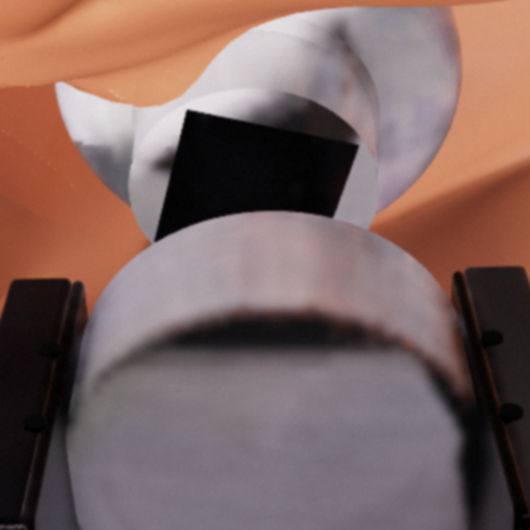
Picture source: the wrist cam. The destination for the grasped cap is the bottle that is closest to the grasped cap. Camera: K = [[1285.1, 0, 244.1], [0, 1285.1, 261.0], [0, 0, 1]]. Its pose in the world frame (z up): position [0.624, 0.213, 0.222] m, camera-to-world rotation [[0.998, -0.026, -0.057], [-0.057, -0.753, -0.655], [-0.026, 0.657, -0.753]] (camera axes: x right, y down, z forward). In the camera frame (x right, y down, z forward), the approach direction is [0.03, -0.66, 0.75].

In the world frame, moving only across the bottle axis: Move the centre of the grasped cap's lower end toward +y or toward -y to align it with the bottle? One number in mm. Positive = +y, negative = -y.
-3.0
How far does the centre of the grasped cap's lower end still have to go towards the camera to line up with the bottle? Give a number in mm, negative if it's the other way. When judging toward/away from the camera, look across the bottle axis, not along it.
-3.1
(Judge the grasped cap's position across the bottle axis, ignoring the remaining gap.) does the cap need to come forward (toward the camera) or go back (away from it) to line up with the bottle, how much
back, 3.1 mm
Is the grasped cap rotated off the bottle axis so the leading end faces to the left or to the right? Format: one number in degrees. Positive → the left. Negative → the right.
1
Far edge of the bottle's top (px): (252, 287)
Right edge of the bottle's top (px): (380, 196)
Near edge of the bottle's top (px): (255, 87)
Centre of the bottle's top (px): (253, 193)
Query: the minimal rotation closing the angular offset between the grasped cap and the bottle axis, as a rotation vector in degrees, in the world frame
[7, -1, 0]
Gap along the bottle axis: 33.8 mm
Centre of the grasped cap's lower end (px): (273, 375)
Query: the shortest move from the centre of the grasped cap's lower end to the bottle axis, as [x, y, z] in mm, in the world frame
[-2.9, -3.0, 0.0]
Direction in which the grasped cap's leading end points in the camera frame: [0.02, -0.56, 0.83]
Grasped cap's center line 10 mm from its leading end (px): (273, 442)
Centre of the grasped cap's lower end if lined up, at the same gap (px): (246, 396)
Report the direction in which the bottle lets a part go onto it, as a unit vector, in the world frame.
[0.00, 0.00, -1.00]
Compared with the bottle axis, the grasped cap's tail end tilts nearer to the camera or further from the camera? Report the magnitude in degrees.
7 deg nearer
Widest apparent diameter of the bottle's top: 251 px
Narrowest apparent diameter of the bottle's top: 197 px
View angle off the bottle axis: 38 deg
